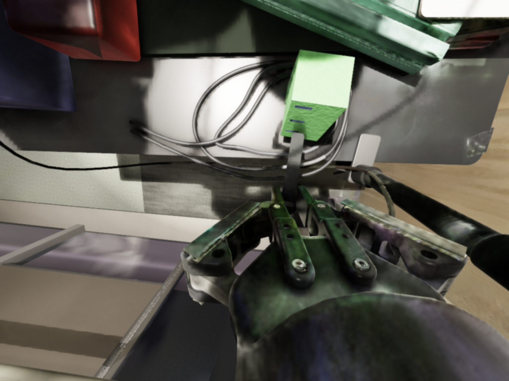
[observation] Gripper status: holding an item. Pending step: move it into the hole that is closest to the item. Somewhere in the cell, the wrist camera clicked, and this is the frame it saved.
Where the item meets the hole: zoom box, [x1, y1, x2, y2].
[270, 90, 370, 190]
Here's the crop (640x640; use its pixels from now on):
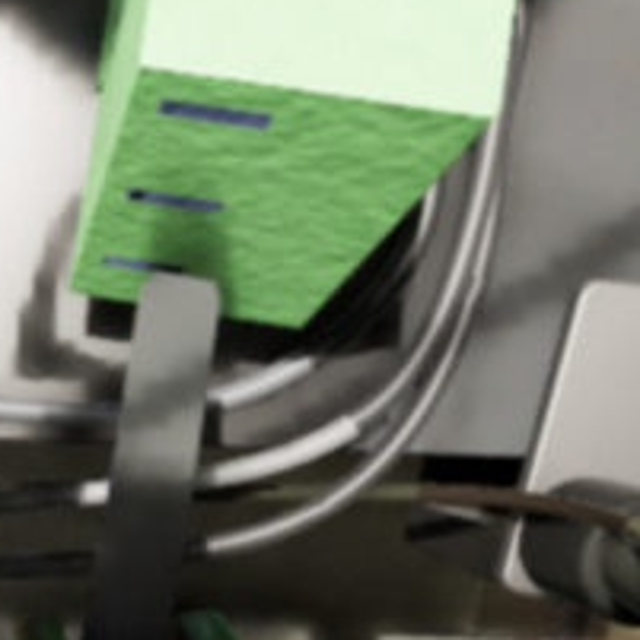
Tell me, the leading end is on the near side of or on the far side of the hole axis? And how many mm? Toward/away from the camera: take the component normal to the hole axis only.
near side, 2.9 mm
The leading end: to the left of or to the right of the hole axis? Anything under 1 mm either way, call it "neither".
right
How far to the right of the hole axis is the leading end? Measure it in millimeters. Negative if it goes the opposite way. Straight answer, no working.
3.3
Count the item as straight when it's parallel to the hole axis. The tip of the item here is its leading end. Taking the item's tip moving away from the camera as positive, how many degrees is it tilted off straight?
3°
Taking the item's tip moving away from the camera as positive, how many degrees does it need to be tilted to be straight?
-3°
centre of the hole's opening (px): (174, 200)
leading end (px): (183, 276)
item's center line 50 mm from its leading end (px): (132, 584)
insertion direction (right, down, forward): [0.17, -0.98, 0.07]
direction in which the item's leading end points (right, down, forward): [0.18, -0.98, 0.12]
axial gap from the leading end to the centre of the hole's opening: 13.5 mm
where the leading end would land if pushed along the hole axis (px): (196, 194)
